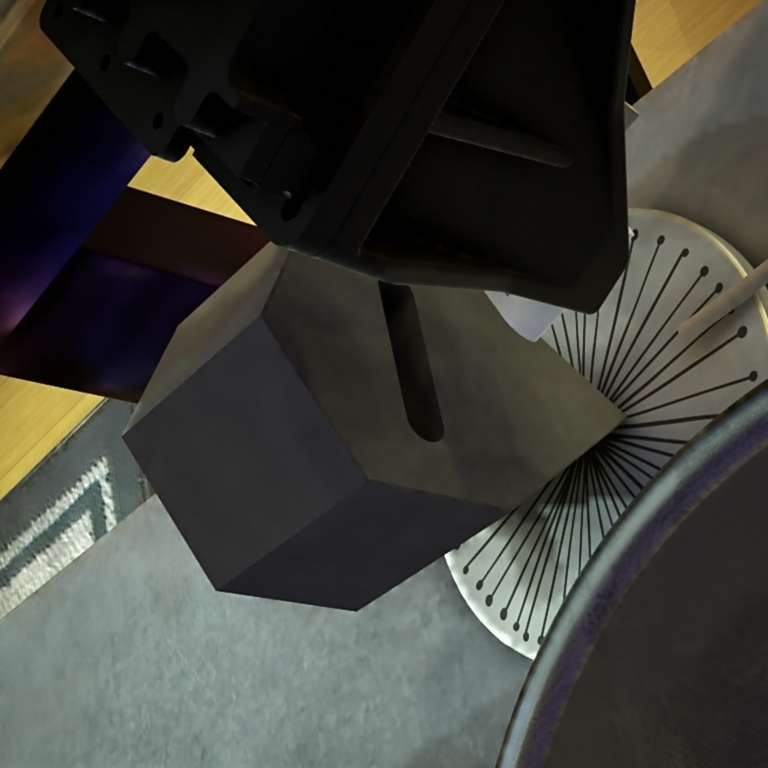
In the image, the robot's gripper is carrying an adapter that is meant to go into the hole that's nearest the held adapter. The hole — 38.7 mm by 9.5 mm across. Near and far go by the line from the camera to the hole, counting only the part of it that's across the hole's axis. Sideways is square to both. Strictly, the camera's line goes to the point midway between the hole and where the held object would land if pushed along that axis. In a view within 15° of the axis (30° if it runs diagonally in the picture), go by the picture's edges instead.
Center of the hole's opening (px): [410, 355]
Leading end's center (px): [481, 277]
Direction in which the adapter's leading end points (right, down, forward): [-0.63, 0.71, 0.31]
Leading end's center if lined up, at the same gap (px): [492, 292]
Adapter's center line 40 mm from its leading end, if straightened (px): [637, 154]
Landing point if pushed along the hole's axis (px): [401, 340]

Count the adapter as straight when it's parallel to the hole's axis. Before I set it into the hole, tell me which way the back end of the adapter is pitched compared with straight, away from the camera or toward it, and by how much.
Away from the camera by 19°

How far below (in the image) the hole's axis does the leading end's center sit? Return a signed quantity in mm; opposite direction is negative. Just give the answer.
-3.4
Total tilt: 22 degrees
